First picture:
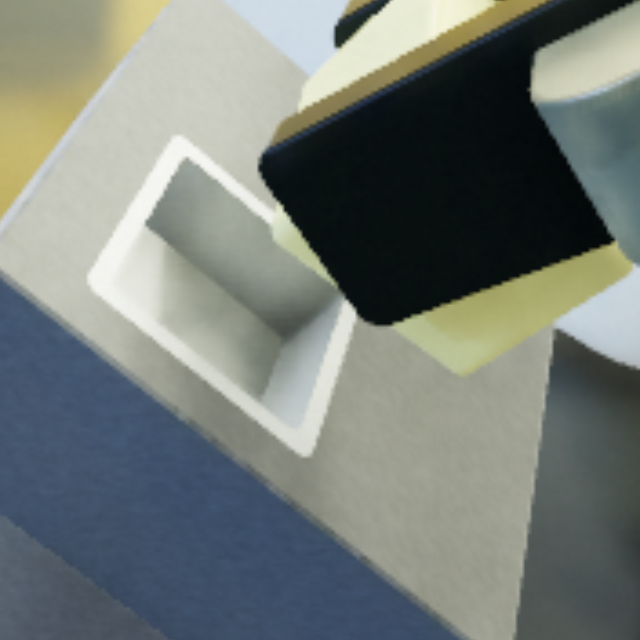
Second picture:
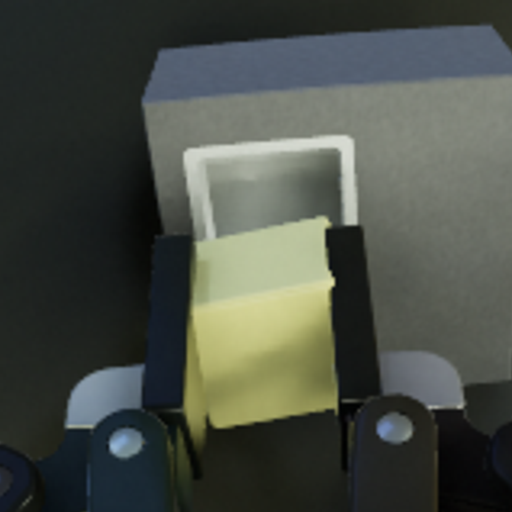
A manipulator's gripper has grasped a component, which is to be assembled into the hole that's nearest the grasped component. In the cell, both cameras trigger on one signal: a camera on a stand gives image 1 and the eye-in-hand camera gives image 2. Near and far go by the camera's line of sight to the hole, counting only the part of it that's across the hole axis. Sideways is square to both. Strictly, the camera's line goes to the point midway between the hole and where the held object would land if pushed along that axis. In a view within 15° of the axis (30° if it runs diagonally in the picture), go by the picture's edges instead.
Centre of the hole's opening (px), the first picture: (238, 286)
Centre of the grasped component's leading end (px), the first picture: (378, 227)
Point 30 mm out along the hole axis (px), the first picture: (412, 131)
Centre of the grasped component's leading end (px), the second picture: (270, 288)
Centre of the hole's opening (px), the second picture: (274, 214)
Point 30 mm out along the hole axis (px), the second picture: (275, 295)
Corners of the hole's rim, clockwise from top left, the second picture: (196, 159), (340, 146), (348, 267), (213, 278)
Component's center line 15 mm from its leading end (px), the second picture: (269, 337)
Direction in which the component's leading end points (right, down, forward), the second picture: [-0.04, -0.54, 0.84]
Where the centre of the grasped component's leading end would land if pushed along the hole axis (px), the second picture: (270, 237)
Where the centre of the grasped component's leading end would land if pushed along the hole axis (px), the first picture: (267, 320)
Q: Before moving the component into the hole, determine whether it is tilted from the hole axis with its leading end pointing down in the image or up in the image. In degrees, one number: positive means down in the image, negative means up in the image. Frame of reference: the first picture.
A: -1
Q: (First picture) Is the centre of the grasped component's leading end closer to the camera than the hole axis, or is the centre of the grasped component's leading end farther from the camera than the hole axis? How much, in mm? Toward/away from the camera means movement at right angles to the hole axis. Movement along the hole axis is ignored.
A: 0 mm
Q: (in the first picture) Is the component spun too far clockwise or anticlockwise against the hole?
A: anticlockwise
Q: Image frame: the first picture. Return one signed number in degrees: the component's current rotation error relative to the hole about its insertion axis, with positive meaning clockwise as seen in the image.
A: -8
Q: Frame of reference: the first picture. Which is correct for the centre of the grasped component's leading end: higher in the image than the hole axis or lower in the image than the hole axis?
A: Lower
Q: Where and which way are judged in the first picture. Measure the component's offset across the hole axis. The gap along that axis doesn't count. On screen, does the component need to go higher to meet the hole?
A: Yes
